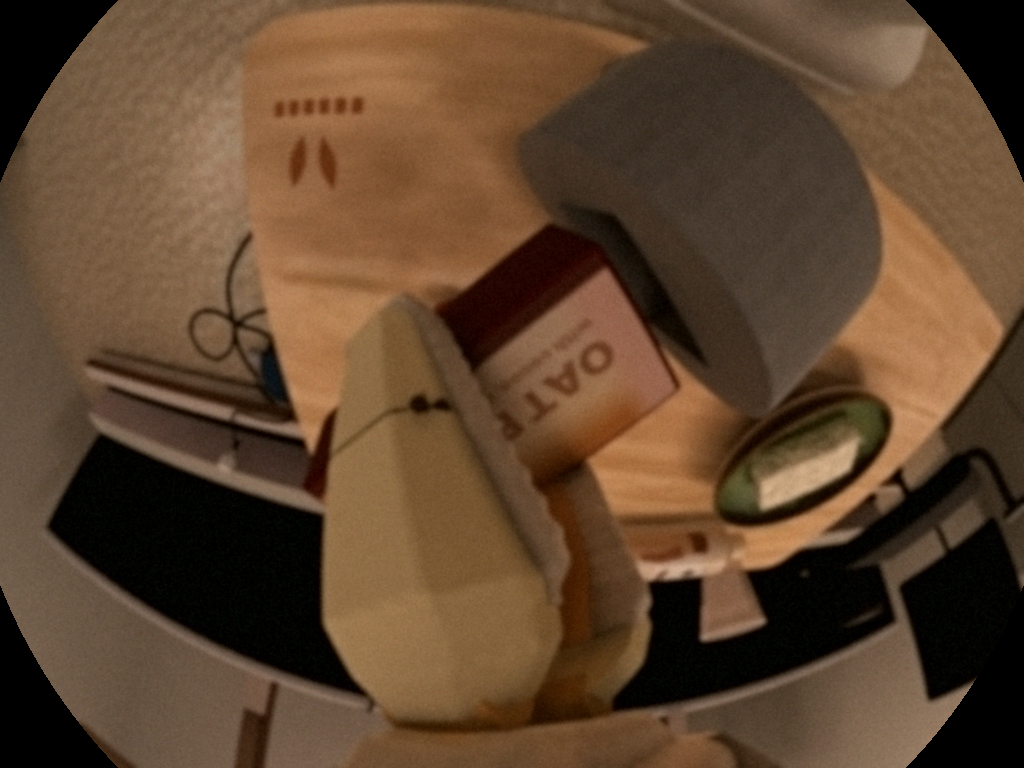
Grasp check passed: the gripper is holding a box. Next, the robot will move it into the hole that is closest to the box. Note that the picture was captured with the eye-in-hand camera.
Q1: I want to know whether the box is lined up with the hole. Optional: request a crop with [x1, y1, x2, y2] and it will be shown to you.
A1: [410, 140, 780, 510]
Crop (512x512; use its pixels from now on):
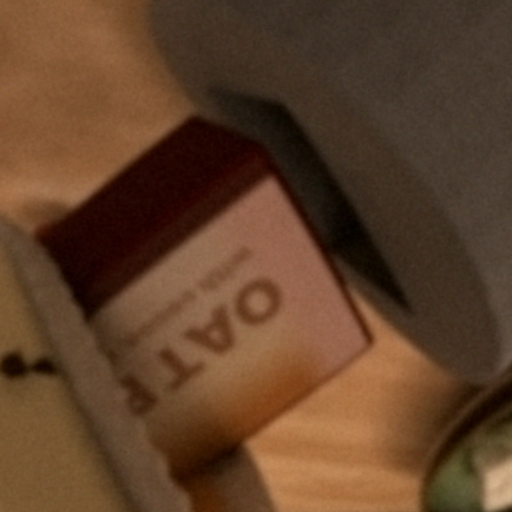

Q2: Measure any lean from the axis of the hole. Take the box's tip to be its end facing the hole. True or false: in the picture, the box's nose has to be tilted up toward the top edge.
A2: True

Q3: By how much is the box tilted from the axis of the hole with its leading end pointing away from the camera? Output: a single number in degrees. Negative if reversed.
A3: +1
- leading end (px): (288, 222)
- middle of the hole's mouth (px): (313, 196)
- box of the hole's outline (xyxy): [203, 86, 417, 320]
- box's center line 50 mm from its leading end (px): (126, 347)
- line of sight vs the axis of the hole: 77°
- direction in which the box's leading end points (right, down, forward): [0.78, -0.60, -0.18]
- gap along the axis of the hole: 8.5 mm
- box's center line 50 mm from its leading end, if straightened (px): (136, 358)
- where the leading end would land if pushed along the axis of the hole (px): (314, 200)
